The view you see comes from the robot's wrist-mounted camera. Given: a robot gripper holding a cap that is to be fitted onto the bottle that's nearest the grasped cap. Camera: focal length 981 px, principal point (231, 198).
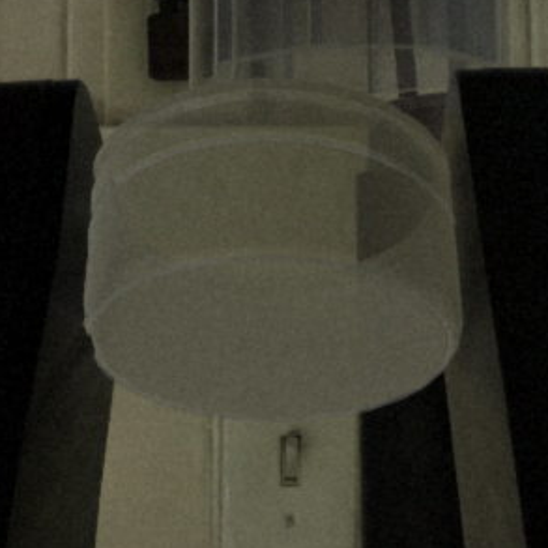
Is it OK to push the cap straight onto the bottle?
Not yet. Tilt the cap's rear end 31 deg to the far side, pivoting on its leading end. Shift the cap 6 mm right. Then guide it straight on.
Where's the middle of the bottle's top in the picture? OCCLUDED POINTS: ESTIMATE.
(348, 73)
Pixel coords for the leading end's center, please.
(270, 196)
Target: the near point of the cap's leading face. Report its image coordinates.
(261, 76)
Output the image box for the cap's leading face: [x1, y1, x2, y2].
[91, 77, 452, 284]
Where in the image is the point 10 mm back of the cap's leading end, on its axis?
(269, 311)
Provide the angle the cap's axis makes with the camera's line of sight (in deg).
55
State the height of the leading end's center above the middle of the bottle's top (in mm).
10
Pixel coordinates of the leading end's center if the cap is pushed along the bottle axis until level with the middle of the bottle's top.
(270, 74)
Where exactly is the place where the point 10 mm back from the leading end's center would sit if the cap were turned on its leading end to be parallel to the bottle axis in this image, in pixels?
(271, 326)
